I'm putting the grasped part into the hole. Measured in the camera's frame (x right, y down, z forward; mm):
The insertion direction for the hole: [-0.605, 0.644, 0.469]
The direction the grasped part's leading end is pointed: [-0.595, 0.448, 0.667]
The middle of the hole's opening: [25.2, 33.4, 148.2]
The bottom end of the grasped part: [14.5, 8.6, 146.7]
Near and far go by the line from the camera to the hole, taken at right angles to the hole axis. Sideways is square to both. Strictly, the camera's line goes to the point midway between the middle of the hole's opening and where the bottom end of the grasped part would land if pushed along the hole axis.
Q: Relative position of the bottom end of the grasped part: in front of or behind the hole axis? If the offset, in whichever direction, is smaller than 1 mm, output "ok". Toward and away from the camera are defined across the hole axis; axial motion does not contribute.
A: In front

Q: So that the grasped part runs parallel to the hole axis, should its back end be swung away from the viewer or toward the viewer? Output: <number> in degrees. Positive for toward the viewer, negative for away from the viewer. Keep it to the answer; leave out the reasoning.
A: -12

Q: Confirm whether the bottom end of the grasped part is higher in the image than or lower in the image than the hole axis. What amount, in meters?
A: Higher, 0.0251 m

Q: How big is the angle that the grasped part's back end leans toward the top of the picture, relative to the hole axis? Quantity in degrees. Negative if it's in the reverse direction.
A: -10
